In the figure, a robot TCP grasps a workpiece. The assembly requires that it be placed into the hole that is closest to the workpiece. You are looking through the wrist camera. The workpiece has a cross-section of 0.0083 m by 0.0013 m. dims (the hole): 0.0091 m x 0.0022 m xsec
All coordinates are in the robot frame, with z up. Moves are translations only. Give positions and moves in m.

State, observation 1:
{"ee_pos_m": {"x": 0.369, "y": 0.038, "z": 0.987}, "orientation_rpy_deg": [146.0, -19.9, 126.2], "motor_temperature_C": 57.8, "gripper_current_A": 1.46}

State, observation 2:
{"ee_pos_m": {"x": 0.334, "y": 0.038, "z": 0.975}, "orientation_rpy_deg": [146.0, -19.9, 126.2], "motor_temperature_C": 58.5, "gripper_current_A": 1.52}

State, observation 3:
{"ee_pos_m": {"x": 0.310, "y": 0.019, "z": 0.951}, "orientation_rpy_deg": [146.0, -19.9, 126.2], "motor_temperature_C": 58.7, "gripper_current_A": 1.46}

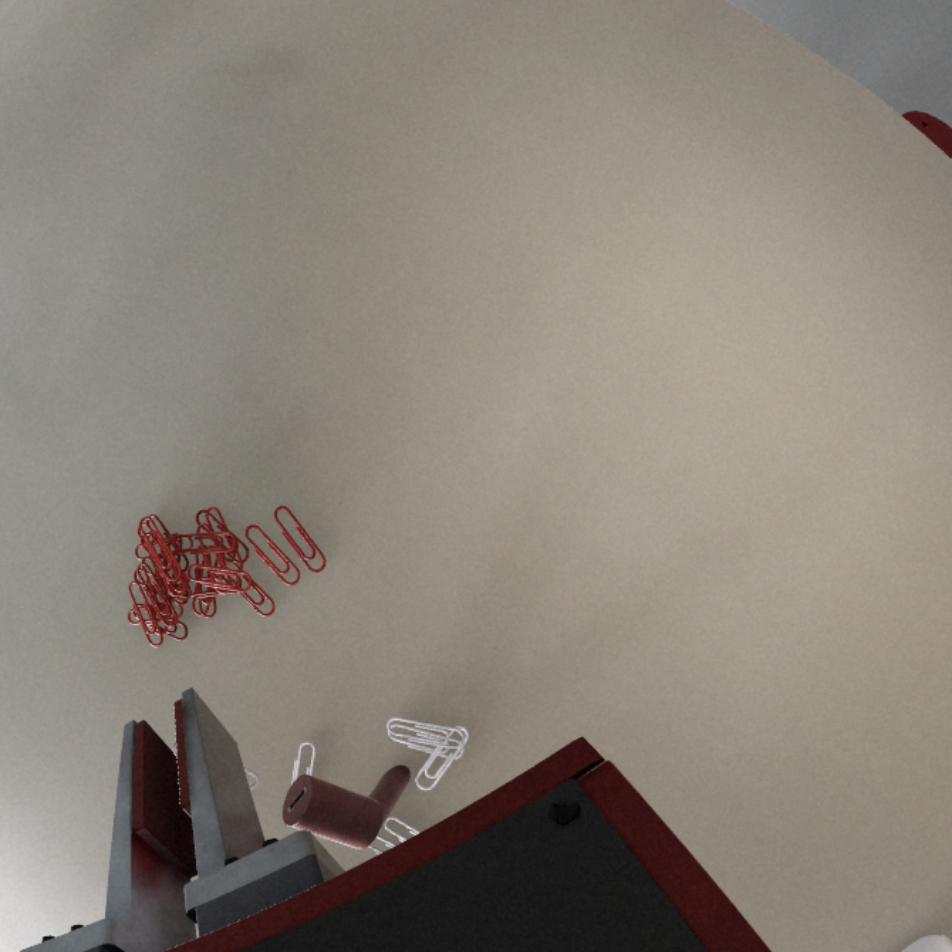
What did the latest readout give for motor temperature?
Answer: 58.7 C
